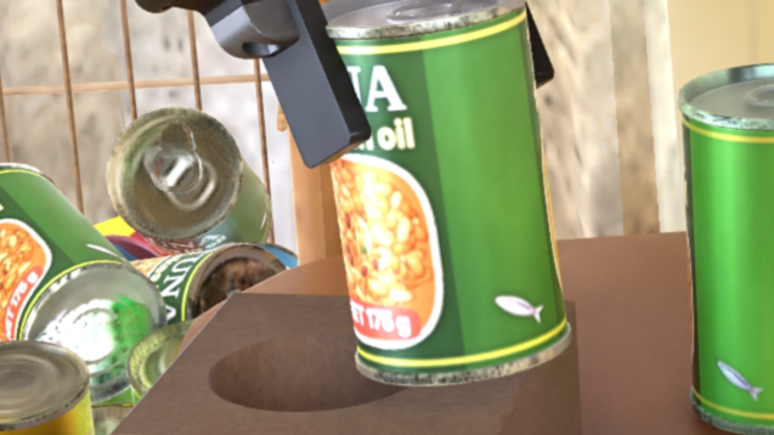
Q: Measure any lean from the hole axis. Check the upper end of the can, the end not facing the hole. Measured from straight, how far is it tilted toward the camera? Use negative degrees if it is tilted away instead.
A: -4°
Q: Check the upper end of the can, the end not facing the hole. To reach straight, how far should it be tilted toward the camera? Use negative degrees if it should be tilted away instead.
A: 4°
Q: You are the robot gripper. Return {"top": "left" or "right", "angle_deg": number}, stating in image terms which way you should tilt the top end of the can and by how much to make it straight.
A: {"top": "right", "angle_deg": 4}
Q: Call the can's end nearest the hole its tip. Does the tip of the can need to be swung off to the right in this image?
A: No.
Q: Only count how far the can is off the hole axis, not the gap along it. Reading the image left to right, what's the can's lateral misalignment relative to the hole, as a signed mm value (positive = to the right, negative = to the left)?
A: +36.5 mm
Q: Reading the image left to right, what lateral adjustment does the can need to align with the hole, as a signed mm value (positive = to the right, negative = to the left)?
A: -36.5 mm
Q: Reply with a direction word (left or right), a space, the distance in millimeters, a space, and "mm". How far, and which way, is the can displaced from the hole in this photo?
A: right 36.5 mm
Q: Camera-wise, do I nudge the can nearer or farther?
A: farther
